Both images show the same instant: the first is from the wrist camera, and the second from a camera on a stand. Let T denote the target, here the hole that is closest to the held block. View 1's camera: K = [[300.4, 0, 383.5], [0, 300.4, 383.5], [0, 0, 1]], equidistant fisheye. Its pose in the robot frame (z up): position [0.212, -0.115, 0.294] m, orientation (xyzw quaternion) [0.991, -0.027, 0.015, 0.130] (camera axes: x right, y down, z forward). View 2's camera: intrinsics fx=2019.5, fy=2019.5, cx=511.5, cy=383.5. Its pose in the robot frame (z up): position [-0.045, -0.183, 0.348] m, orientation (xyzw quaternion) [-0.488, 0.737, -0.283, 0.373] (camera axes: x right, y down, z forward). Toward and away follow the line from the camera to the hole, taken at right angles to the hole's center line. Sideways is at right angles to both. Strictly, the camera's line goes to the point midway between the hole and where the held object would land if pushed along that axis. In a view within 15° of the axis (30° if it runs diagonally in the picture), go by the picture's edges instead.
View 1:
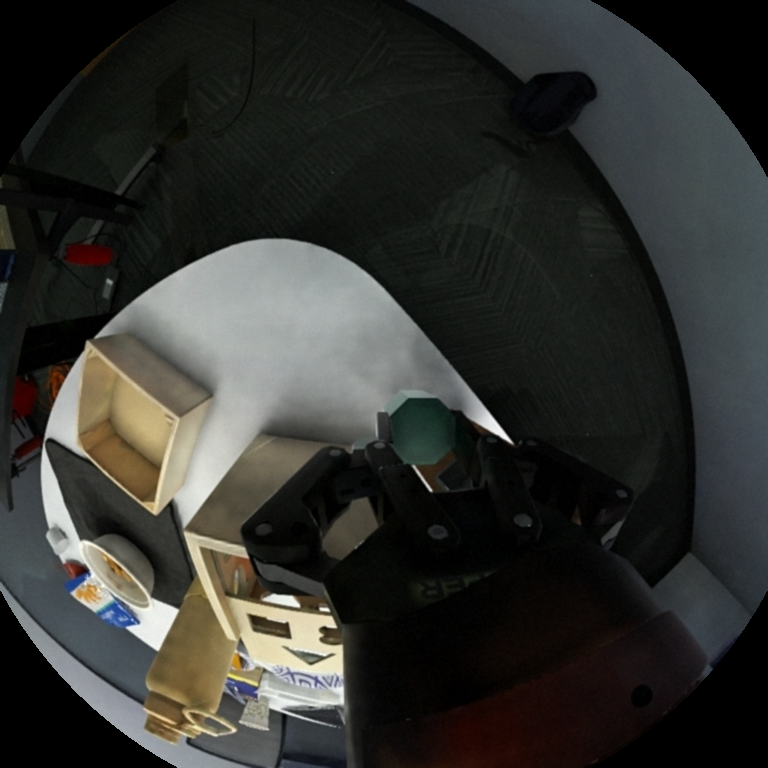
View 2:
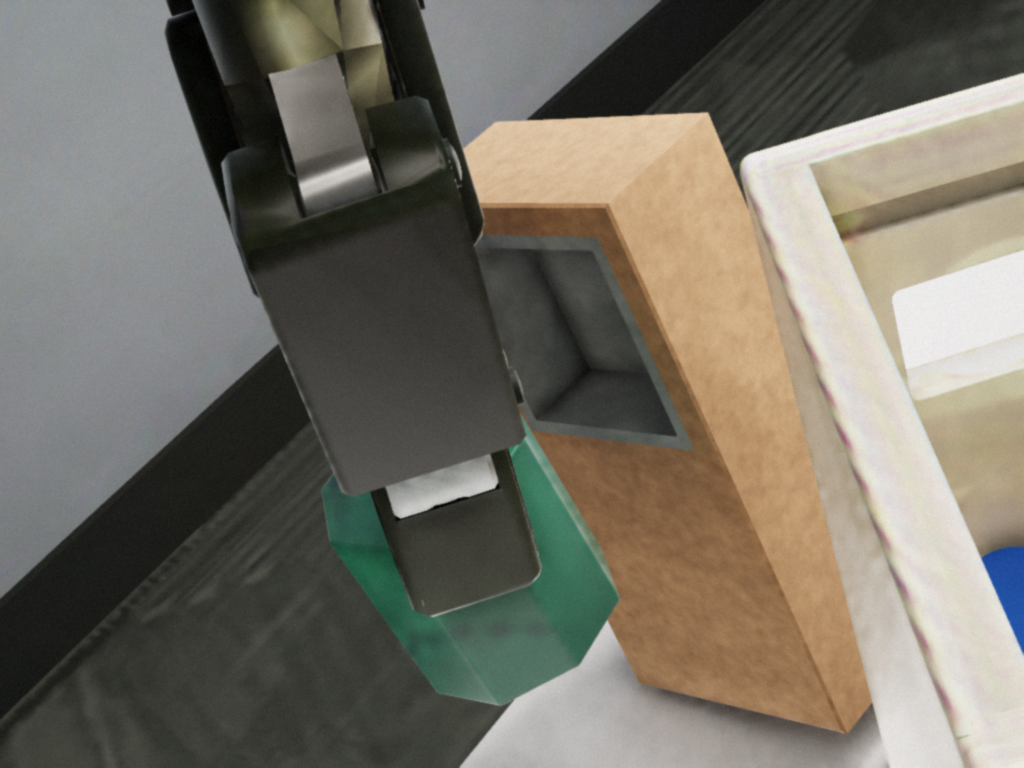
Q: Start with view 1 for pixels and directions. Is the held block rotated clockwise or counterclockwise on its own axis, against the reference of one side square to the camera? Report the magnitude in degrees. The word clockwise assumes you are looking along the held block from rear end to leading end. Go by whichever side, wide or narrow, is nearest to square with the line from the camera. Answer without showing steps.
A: 2° clockwise
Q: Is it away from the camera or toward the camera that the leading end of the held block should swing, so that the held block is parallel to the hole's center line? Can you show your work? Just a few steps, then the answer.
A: Leading end at (437, 444)
30 mm back along its center line: (404, 410)
If it were straight, that would be at (409, 408)
The difference has a component of 2.0 px away from the camera
At about 0.58 px/mm, that's 2.0 / 0.58 = 3.4 mm
Its rear end leans asin(3.4 / 30) = 7° that way, so its leading end points toward the camera
Final answer: away
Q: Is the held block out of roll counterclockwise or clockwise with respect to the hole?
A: clockwise
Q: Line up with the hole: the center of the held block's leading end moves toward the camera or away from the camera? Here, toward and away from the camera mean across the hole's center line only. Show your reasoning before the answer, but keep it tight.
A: View 1: leading end at (437, 444), hole at (472, 470)
View 2: leading end at (523, 467), hole at (562, 340)
Let g be the gap along the axis, d the offset away from view 1's camera, and s the offset to the right in view 1
s ≈ -7.2 mm
In view 1 it looks 25.5 mm out along the axis: 0.8 g + 0.59 d + 0.01 s = 25.5
In view 2 it looks 11.8 mm across the axis (down is positive): 0.81 d - 0.58 s = 11.8
Solving: g = 25.0 mm, d = 9.4 mm
Final answer: toward
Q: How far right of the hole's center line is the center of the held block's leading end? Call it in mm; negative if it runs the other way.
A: -7.2
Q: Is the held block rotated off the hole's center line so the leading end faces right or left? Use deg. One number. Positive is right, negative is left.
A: 6
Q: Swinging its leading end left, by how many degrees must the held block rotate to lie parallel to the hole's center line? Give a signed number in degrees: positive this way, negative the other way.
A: 6
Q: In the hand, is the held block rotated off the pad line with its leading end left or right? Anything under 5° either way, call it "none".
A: right
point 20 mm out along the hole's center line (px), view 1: (456, 448)
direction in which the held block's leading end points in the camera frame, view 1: [0.69, 0.71, 0.11]
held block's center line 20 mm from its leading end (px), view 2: (465, 549)
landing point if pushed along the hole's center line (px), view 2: (606, 385)
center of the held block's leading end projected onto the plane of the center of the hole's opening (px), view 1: (458, 470)
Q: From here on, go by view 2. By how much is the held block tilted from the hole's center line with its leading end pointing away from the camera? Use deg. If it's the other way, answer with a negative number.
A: 1
